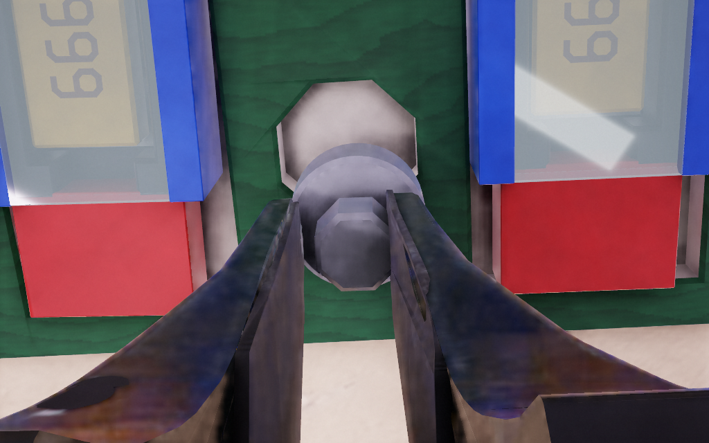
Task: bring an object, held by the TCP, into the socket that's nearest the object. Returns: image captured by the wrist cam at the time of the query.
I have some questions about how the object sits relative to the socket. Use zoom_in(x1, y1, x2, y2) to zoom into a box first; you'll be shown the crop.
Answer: zoom_in(170, 30, 540, 400)
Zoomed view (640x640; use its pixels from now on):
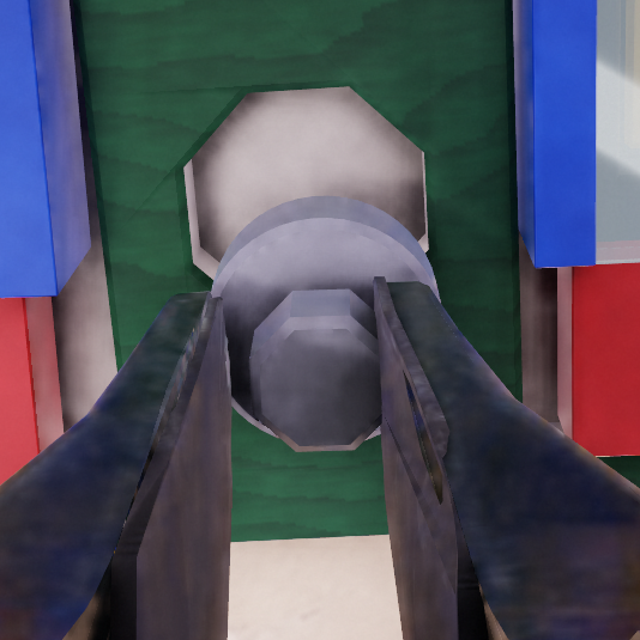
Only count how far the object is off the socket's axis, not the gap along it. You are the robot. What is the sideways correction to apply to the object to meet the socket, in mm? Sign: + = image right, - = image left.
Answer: -2.6 mm
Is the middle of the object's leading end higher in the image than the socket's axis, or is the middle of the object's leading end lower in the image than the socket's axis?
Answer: Lower
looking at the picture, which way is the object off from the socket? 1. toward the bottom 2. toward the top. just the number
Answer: 1
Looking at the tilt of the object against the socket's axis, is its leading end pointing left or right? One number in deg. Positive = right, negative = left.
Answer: -1
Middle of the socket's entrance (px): (306, 210)
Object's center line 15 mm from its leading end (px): (323, 345)
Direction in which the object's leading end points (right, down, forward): [0.01, -0.31, 0.95]
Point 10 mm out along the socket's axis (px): (302, 231)
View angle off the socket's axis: 14°
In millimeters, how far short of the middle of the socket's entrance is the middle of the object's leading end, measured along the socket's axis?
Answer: Unclear from nearly end-on: about 0 to 15 mm. A side view would help.
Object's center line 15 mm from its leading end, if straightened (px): (321, 346)
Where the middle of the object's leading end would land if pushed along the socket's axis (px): (327, 276)
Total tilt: 1°
